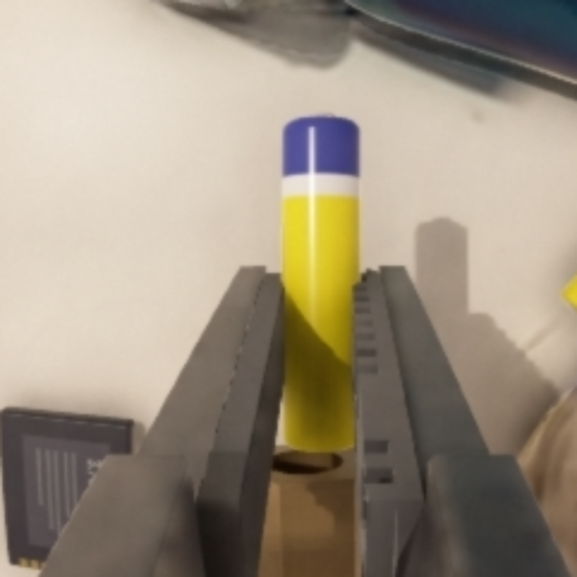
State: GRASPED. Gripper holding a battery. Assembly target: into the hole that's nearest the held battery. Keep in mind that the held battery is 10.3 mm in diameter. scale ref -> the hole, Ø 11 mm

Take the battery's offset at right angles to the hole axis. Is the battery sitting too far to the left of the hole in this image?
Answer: No
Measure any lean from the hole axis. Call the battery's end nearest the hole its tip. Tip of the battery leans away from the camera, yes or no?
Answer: No
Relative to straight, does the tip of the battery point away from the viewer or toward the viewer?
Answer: toward
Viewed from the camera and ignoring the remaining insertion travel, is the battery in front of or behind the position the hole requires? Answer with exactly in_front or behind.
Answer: in_front
